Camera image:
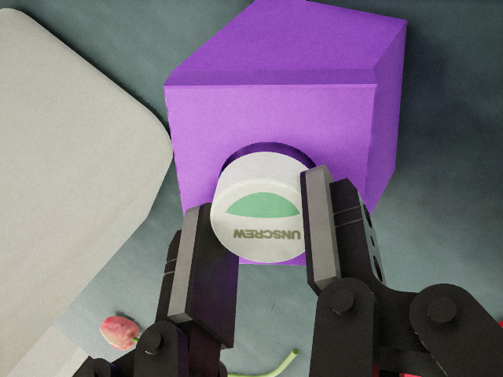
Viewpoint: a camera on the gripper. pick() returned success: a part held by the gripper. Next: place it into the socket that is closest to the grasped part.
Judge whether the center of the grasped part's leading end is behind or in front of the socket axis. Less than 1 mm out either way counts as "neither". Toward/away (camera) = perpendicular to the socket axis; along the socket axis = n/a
neither

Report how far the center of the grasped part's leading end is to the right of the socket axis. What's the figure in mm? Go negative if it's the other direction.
-0.3
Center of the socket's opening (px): x=269, y=187
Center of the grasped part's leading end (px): x=268, y=195
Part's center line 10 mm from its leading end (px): x=265, y=216
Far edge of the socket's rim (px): x=265, y=228
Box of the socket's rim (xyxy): [218, 141, 322, 228]
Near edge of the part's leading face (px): x=272, y=151
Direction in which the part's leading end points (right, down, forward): [0.12, -0.59, 0.80]
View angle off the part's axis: 38°
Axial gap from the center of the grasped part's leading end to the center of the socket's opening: 4.0 mm
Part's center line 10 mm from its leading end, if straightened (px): x=266, y=215
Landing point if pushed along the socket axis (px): x=268, y=188
